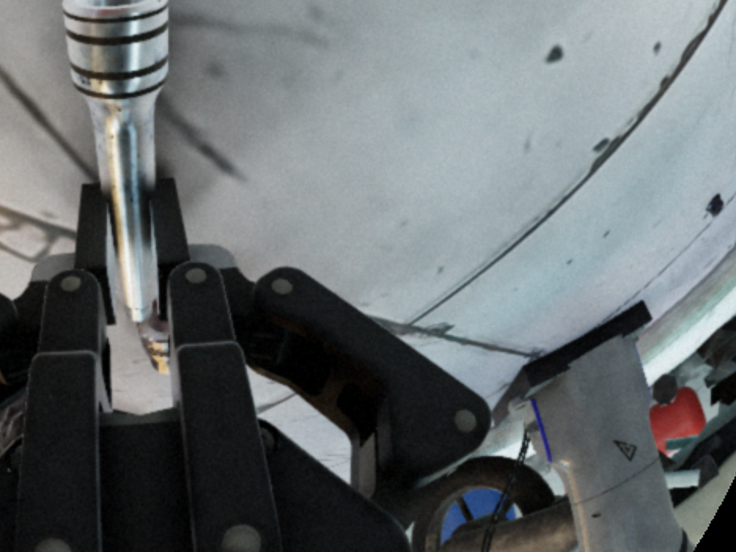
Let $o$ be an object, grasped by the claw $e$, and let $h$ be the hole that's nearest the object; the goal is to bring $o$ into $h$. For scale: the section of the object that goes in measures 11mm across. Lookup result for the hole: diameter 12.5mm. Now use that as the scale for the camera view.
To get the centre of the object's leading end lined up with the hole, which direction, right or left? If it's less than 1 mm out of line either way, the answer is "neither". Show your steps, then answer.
Leading end at (138, 309), hole at (162, 318)
Gap along the axis ≈ 5.5 mm
Pushed straight in, it lands at (140, 316)
Its miss has a component of 21.5 px left
Scale that way ≈ 2.47 px/mm
Offset = 21.5 / 2.47 = 8.7 mm
So: Right
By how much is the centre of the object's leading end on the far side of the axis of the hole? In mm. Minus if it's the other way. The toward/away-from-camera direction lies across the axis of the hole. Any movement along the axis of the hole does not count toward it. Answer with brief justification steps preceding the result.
Leading end at (138, 309), hole at (162, 318)
Gap along the axis ≈ 5.5 mm
Pushed straight in, it lands at (140, 316)
Its miss has a component of 6.6 px to the far side
Scale that way ≈ 2.1 px/mm
Offset = 6.6 / 2.1 = 3.1 mm
So: 3.1
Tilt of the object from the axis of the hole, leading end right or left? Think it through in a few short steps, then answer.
Leading end at (138, 309)
50 mm back along its center line: (131, 225)
If it were straight, that would be at (118, 226)
The difference has a component of 13.3 px right
At about 3.23 px/mm, that's 13.3 / 3.23 = 4.1 mm
Its tail end leans asin(4.1 / 50) = 5° that way, so its leading end points left
So: Left
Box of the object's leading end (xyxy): [124, 298, 152, 321]
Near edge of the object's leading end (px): (141, 321)
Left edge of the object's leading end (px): (125, 311)
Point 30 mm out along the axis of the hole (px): (155, 276)
